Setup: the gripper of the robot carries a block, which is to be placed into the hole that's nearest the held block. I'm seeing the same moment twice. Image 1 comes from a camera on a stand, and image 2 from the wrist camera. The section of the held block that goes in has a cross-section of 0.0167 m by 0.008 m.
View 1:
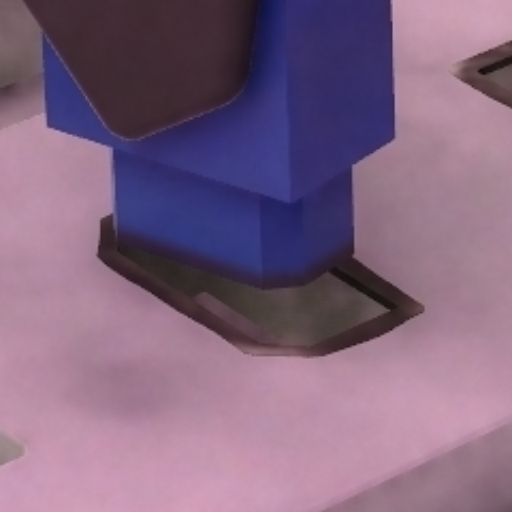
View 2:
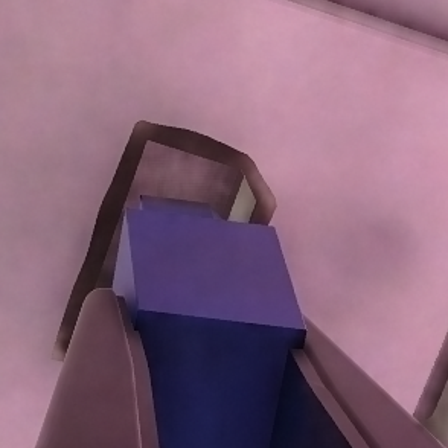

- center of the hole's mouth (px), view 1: (246, 272)
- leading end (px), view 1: (224, 244)
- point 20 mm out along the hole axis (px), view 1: (262, 19)
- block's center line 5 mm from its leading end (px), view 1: (221, 180)
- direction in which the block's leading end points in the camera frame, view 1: [0.02, 0.89, 0.46]
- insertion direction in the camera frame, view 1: [-0.06, 0.85, 0.52]
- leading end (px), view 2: (170, 289)
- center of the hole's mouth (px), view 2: (169, 263)
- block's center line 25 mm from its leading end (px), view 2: (196, 441)
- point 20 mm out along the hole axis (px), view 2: (195, 348)
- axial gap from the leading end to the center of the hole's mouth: 1.6 mm
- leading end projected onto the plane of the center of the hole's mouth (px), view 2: (169, 283)
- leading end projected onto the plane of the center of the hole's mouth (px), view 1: (223, 264)
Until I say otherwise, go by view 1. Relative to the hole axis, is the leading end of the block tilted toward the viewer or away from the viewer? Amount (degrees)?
toward, 4 deg
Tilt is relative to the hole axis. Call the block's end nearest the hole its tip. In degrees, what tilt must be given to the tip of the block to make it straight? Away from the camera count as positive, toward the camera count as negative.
+4°
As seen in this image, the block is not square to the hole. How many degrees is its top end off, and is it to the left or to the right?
5 degrees, to the left
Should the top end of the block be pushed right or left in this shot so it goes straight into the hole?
Right.
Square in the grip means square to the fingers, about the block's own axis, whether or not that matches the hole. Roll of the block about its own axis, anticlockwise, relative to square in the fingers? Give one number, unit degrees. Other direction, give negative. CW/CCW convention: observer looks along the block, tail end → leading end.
-1
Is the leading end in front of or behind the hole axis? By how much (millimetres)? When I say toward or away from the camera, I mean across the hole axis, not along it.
behind, 0.8 mm
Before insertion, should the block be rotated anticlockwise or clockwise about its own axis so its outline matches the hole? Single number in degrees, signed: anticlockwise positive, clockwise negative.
-11
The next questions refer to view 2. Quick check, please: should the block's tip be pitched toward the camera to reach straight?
No
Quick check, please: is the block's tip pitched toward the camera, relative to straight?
Yes
